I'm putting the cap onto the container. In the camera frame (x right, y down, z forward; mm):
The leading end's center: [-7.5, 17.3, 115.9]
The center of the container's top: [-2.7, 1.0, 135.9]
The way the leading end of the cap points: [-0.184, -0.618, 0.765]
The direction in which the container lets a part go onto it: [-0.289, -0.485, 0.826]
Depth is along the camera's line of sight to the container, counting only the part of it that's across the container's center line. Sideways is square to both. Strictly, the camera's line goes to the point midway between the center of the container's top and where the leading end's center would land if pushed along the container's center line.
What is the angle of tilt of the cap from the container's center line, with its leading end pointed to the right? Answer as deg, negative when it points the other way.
8
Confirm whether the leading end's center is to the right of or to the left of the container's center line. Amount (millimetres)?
left, 12.6 mm
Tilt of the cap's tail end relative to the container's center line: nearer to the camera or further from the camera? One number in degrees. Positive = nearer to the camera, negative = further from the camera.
-6
